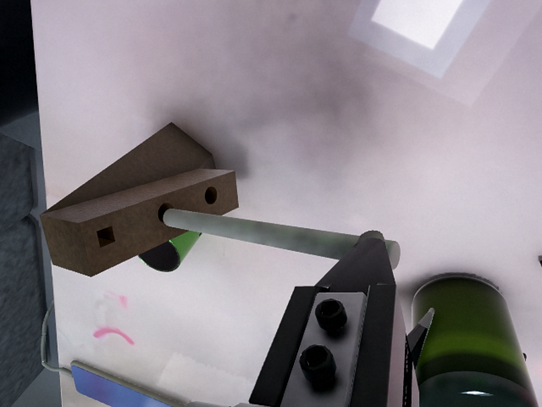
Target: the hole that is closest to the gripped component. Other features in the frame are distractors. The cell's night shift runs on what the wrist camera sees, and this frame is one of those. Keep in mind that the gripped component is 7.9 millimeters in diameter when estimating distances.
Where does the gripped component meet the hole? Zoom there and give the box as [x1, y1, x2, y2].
[130, 160, 250, 280]
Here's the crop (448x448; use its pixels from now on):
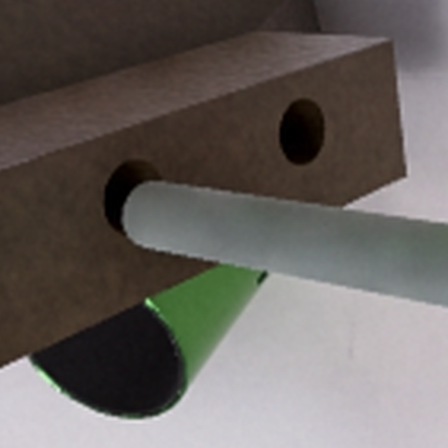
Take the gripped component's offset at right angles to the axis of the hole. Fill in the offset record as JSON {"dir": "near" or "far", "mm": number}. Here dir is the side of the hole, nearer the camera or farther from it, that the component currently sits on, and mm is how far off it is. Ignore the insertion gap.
{"dir": "near", "mm": 4.1}
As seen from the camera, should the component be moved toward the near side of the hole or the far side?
far
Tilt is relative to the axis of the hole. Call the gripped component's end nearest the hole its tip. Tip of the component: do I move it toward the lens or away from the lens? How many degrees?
Toward the lens, 8°
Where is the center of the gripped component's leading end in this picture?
[149, 213]
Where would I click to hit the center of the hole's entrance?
[134, 197]
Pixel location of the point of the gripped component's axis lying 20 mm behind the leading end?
[253, 231]
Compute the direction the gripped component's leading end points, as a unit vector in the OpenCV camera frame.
[-0.76, -0.07, 0.65]
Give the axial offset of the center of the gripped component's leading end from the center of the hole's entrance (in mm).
7.4
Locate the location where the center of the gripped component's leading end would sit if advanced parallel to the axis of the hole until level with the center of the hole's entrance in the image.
[106, 207]
